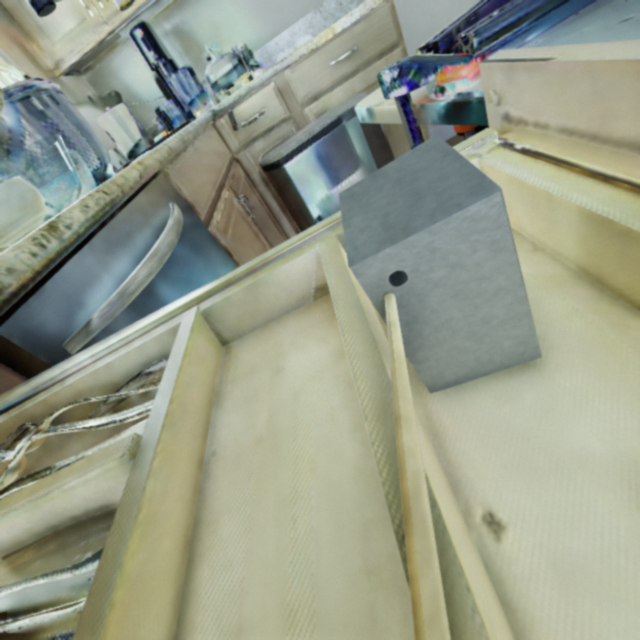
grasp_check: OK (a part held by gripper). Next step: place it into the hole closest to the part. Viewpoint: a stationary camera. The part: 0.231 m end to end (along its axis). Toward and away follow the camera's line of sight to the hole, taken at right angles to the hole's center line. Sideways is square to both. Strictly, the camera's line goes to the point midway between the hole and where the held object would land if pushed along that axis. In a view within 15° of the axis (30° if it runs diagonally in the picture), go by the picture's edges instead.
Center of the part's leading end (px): x=389, y=296
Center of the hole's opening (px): x=398, y=278
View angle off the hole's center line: 36.1°
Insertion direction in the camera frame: [-0.01, -0.65, 0.76]
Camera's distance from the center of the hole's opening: 9.6 cm
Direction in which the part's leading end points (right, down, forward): [0.03, -0.81, 0.59]
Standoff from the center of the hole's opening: 1 mm
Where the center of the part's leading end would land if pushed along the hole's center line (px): x=389, y=293
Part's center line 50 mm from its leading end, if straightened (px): x=437, y=468

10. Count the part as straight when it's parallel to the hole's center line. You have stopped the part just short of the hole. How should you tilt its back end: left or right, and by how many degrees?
Right, 6.7°

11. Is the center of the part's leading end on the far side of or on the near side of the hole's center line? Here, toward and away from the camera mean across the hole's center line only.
Far side

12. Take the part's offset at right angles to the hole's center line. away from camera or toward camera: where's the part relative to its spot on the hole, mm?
away from camera, 4 mm

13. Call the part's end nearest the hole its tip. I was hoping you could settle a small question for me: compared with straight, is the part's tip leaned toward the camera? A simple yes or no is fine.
Yes

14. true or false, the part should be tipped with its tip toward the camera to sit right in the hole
false
